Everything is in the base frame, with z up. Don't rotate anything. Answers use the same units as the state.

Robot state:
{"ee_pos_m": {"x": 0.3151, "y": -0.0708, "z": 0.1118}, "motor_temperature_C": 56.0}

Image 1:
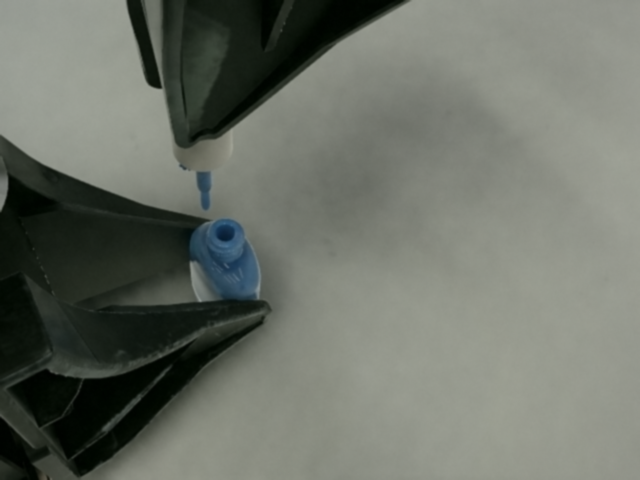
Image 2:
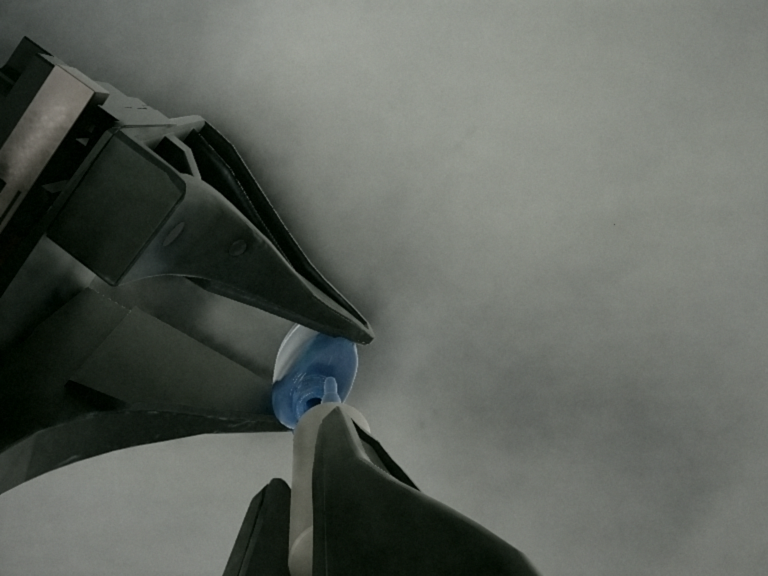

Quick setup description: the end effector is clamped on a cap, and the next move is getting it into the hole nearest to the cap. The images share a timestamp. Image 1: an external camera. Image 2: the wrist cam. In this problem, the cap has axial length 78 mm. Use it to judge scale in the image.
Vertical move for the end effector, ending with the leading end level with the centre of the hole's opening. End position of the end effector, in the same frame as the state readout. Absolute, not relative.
{"x": 0.3151, "y": -0.0708, "z": 0.1097}
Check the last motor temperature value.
56.0 C
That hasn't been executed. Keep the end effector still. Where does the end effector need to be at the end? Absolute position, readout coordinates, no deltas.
{"x": 0.3151, "y": -0.0708, "z": 0.1118}
